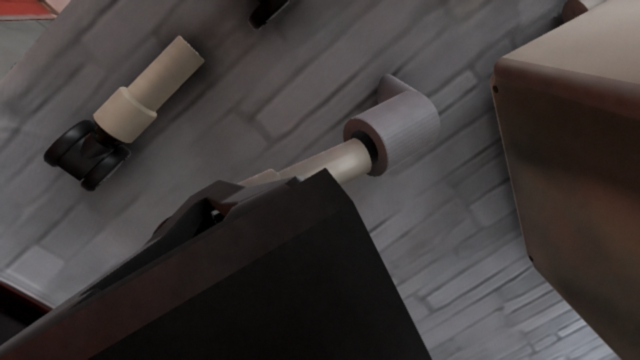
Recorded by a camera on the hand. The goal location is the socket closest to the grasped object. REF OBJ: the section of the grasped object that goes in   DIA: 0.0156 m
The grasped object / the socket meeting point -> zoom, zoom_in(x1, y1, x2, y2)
zoom_in(300, 120, 400, 220)
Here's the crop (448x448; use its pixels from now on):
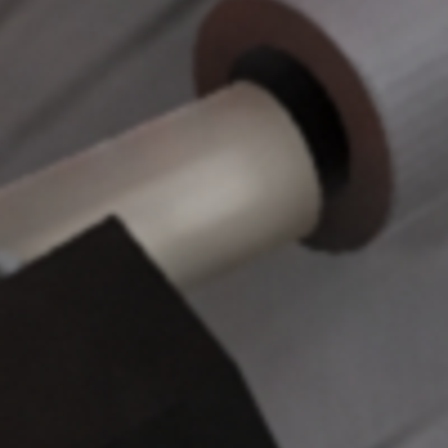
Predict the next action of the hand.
Tilt the grasped object's rear end 5° toward the bottom of the picture and 10° toward the viewer, pivoting on its leading end. Shift the grasped object 0.0020 m toward the top of the picture and 0.0016 m toward the viewer. Then slide it straight in.
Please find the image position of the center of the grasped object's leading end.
(275, 157)
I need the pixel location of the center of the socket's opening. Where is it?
(286, 127)
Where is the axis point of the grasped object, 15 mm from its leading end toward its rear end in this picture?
(137, 222)
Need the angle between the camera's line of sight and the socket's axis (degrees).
56°
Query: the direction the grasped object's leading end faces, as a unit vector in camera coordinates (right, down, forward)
[0.88, -0.41, 0.25]
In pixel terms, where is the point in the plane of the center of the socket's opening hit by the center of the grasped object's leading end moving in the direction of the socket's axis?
(289, 150)
